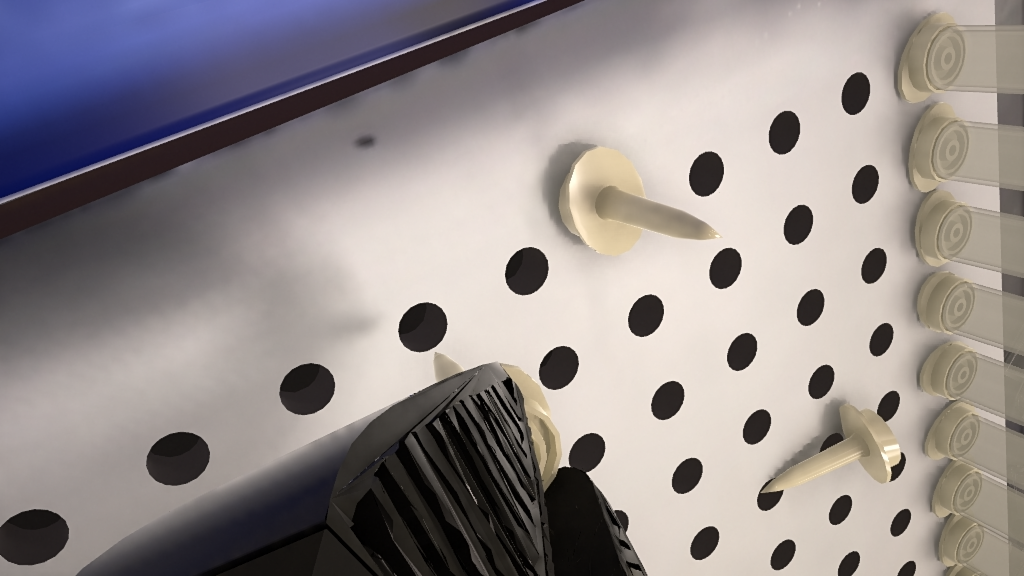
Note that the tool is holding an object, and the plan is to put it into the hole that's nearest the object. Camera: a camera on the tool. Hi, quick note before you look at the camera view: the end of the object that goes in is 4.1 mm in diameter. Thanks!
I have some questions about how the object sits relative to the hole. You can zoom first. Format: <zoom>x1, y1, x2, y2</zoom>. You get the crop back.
<zoom>320, 250, 510, 440</zoom>
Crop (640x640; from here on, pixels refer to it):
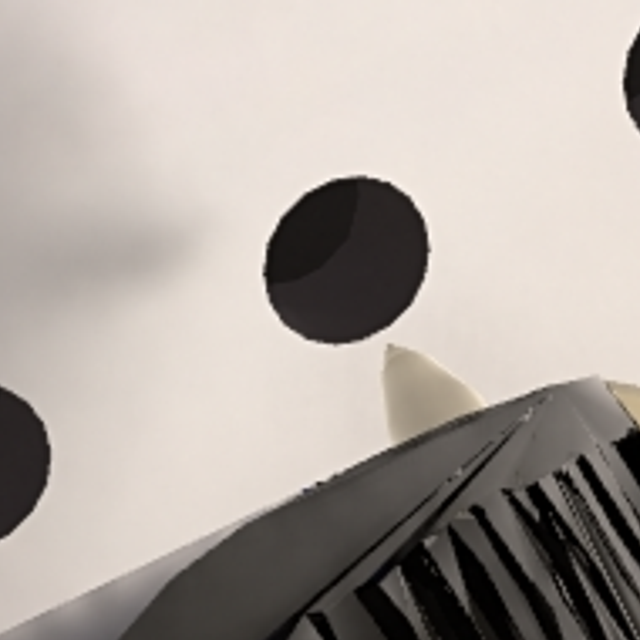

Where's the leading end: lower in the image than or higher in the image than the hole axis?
higher

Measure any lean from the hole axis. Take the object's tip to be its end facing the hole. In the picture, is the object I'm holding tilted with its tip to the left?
No

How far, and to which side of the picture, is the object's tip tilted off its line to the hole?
9° to the right

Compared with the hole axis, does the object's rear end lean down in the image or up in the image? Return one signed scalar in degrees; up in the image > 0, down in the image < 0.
-1

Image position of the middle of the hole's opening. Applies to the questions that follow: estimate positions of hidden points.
(347, 261)

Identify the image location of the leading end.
(387, 343)

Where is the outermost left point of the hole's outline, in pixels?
(263, 276)

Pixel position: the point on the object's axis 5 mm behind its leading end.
(410, 380)

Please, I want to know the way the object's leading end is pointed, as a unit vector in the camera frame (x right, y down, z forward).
[-0.32, -0.31, 0.90]

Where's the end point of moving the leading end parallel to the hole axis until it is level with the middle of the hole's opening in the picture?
(288, 256)
